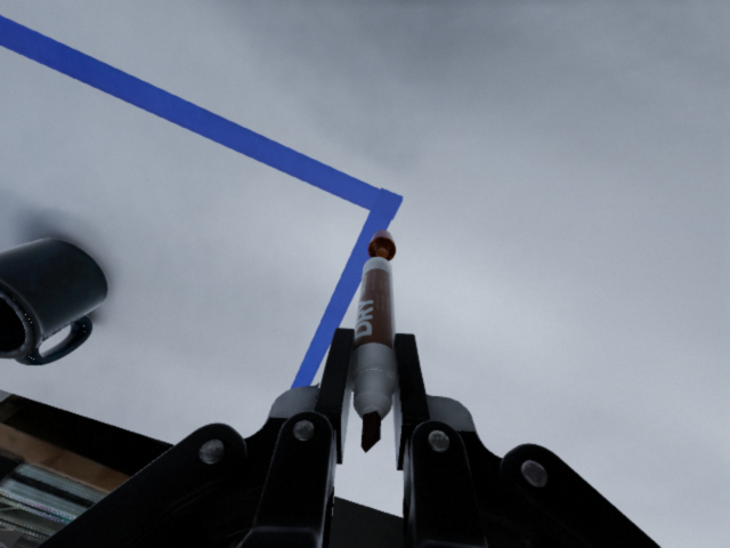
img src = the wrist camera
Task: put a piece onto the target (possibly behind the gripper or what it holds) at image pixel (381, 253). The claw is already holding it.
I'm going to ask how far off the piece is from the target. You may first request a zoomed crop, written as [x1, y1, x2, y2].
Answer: [320, 200, 440, 320]
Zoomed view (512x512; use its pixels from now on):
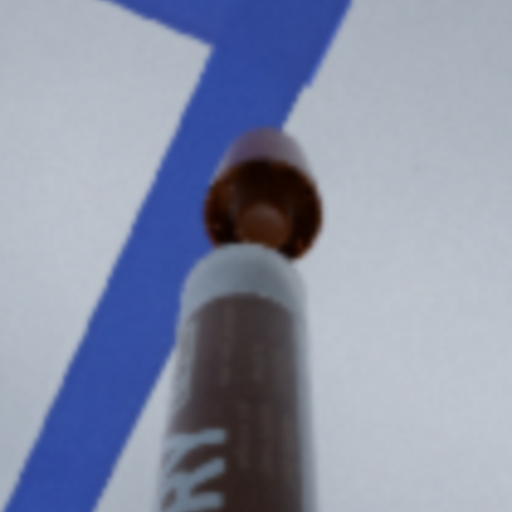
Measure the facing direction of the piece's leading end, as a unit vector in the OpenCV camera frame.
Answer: [0.05, -0.42, 0.90]
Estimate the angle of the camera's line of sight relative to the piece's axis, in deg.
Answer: 24
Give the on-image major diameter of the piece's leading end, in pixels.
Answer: 125
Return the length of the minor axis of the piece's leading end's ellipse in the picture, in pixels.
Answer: 113
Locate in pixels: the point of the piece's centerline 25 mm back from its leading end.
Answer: (241, 382)
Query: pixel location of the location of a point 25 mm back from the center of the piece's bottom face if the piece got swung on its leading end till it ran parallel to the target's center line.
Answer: (238, 385)
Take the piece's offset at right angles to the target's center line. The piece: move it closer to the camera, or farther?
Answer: Closer
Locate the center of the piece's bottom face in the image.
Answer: (244, 299)
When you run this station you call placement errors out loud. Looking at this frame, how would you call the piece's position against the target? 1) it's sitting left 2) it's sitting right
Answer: 1
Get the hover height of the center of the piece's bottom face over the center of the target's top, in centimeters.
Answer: 1.93
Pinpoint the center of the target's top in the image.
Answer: (262, 228)
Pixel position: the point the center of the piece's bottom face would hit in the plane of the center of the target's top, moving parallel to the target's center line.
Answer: (248, 247)
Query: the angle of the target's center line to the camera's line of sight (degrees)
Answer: 22
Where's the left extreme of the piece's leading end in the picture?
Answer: (182, 296)
